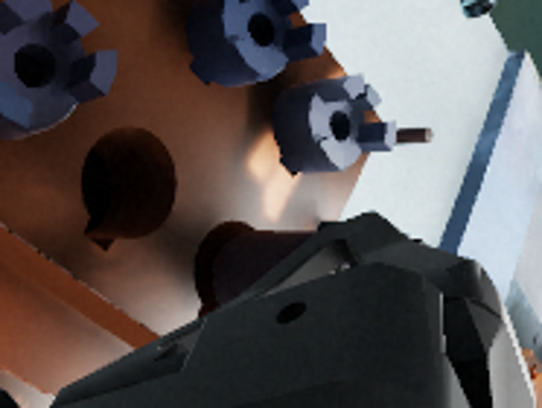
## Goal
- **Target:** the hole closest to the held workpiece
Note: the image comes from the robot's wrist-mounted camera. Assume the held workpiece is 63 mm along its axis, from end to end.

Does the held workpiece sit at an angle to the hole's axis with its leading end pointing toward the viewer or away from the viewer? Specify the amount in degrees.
away, 9.0°
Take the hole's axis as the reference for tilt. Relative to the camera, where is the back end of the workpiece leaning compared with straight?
Toward the camera
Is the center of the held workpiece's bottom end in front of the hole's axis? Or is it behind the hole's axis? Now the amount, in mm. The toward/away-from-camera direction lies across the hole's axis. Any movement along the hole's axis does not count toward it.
behind, 2.8 mm
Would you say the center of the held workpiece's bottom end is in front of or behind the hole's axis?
behind
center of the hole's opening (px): (231, 277)
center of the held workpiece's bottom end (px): (254, 279)
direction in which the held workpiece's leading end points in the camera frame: [-0.59, -0.11, 0.80]
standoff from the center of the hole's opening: 6.7 mm
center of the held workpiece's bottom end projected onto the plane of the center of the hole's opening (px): (238, 278)
